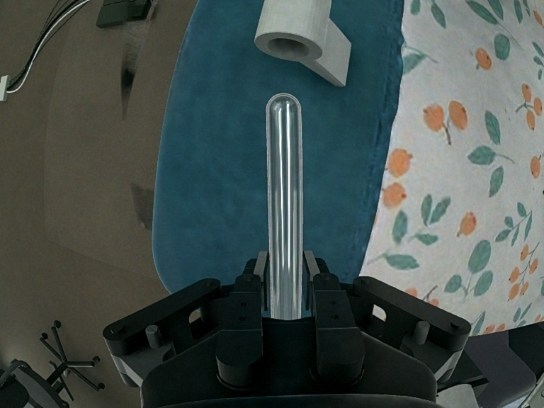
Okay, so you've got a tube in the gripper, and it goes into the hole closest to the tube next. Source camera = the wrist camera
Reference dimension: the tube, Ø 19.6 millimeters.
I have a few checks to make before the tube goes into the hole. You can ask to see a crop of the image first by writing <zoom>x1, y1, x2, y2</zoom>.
<zoom>160, 0, 420, 260</zoom>
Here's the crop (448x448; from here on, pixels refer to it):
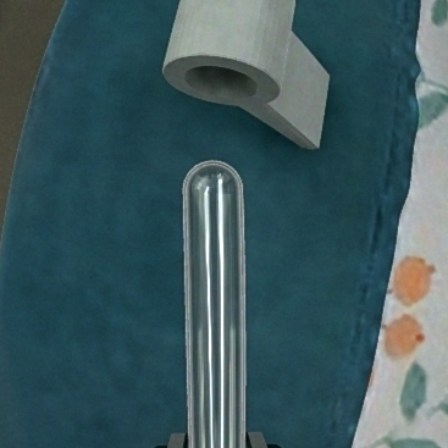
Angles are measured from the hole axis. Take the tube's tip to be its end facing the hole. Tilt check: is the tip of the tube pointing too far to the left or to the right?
left
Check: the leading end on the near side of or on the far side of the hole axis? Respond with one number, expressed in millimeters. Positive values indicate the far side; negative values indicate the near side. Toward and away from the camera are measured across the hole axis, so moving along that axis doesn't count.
7.4
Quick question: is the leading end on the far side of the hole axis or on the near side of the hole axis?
far side
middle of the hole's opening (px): x=221, y=83
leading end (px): x=212, y=161
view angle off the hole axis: 65.5°
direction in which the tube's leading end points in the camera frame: [-0.02, -0.99, -0.17]
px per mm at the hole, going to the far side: 1.2
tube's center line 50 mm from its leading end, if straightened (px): x=183, y=308
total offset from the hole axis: 7.8 mm
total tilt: 12.1°
